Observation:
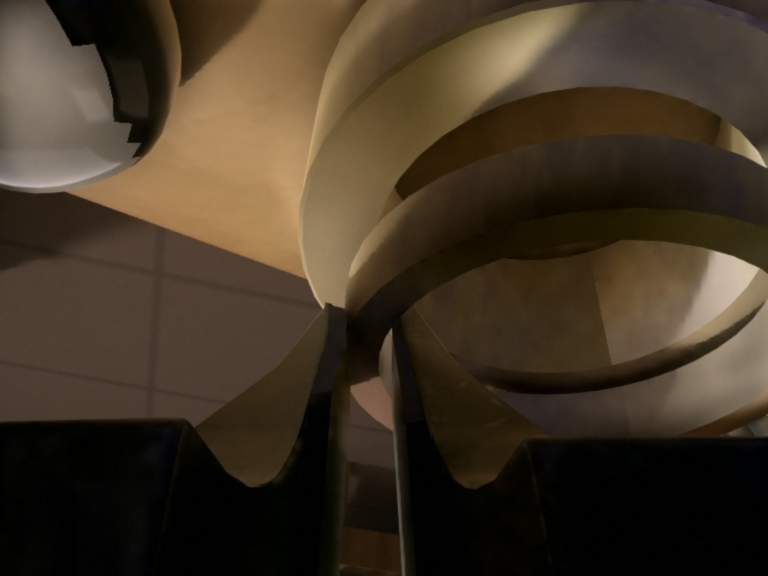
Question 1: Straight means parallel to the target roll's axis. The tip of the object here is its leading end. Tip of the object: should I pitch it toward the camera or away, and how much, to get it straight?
Away, 7°

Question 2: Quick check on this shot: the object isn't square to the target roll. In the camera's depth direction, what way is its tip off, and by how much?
Toward the camera, 7°

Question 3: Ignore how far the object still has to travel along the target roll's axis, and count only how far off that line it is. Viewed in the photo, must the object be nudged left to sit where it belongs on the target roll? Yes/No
No

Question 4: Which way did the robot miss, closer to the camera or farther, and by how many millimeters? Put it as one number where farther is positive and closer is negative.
+5.5 mm
